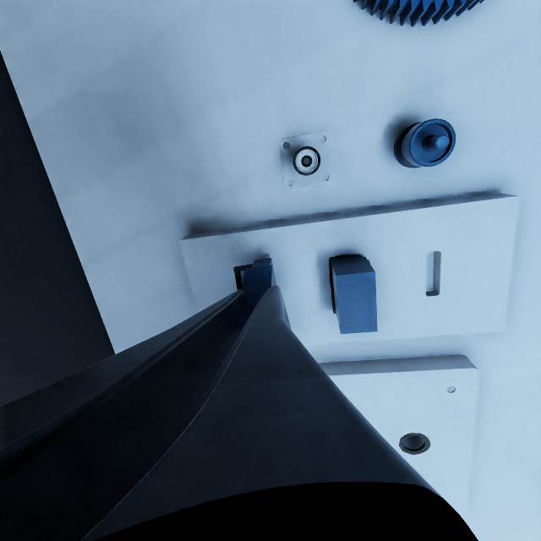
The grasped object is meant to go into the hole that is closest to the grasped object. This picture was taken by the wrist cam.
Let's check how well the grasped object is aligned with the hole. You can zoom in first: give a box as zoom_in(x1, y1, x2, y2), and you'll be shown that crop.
zoom_in(200, 200, 320, 320)
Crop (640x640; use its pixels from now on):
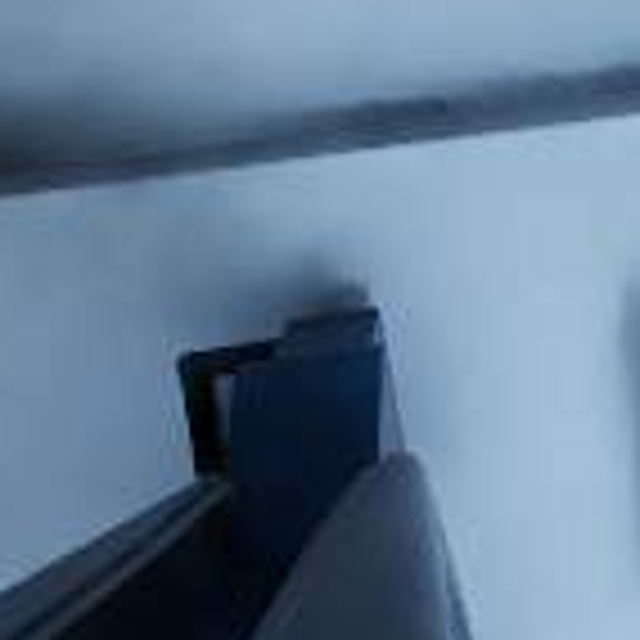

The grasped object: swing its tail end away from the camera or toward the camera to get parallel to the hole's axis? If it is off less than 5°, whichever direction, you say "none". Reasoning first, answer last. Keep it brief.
Leading end at [357, 433]
10 mm back along its center line: [342, 503]
If it were straight, that would be at [339, 492]
The difference has a component of 8.9 px away from the camera
At about 14.24 px/mm, that's 8.9 / 14.24 = 0.6 mm
Its tail end leans asin(0.6 / 10) = 3° that way, so its leading end points toward the camera
Answer: none

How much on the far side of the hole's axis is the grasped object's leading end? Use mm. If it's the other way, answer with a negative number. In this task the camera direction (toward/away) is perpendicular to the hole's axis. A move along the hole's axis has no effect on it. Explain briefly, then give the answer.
Leading end at [357, 433], hole at [281, 494]
Gap along the axis ≈ 3.4 mm
Pushed straight in, it lands at [362, 415]
Its miss has a component of 100.8 px toward the camera
Scale that way ≈ 12.63 px/mm
Offset = 100.8 / 12.63 = 8.0 mm
Answer: -8.0

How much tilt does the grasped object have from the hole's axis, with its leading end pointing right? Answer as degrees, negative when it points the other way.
-2
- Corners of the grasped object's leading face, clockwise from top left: [286, 320], [379, 307], [424, 541], [337, 551]
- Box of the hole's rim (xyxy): [208, 365, 352, 615]
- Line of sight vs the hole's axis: 26°
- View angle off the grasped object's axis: 27°
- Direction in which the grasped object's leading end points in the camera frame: [0.09, -0.41, 0.91]
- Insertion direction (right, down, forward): [0.11, -0.34, 0.93]
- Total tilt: 4°
